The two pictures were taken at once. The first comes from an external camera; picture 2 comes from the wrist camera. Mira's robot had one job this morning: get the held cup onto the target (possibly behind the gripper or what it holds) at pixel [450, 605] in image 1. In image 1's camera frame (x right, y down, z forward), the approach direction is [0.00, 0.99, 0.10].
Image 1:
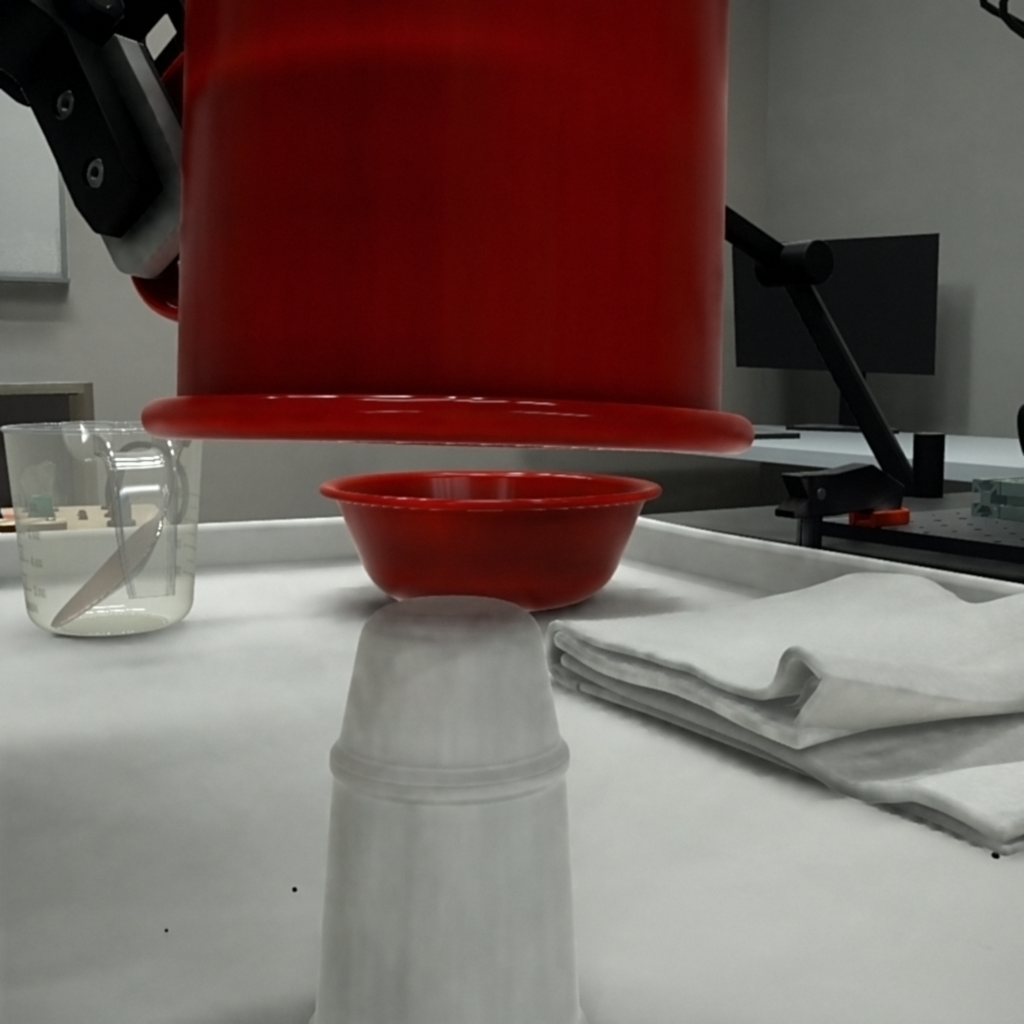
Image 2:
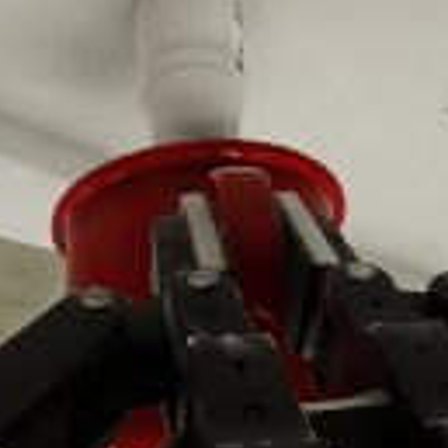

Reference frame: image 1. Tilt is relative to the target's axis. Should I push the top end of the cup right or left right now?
Left

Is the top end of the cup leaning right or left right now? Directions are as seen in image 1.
Right

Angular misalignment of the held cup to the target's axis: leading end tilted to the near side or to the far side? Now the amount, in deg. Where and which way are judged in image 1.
3.2 degrees to the near side
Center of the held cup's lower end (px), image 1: [450, 447]
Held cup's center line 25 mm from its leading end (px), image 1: [454, 284]
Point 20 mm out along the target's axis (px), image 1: [450, 477]
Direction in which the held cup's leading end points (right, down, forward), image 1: [-0.03, 1.00, 0.05]
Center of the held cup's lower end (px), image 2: [198, 221]
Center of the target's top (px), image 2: [196, 156]
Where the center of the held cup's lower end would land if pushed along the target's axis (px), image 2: [196, 156]
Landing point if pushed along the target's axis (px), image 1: [450, 605]

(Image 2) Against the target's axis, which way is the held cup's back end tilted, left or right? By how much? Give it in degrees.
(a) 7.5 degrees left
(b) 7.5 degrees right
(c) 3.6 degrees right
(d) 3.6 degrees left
c

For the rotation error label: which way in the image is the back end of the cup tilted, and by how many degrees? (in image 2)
Right, 3.6°
